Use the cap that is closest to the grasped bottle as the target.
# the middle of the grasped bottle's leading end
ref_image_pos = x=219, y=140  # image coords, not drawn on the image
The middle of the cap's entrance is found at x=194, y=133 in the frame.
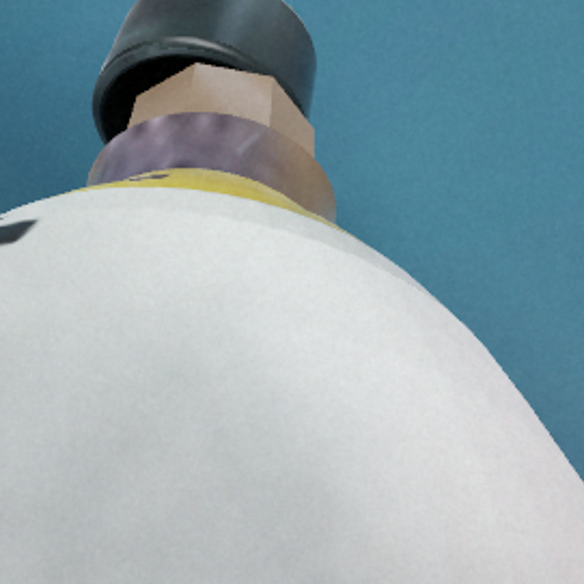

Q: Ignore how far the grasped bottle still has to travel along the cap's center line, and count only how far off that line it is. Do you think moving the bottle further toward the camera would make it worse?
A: Yes

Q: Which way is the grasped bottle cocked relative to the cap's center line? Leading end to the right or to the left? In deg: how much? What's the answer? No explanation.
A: Left, 4°

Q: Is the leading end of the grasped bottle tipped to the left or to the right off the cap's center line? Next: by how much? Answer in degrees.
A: Left, 4°

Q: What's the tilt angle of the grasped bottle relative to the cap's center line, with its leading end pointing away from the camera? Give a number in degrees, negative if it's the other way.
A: 6

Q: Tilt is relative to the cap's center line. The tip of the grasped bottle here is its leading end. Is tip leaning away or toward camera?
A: away
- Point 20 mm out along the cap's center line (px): x=159, y=250
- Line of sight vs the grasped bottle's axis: 40°
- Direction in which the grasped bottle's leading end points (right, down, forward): [0.14, -0.65, 0.74]
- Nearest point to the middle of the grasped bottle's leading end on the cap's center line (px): x=191, y=143
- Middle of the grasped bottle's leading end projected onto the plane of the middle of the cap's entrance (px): x=221, y=129
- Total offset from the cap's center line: 4.0 mm
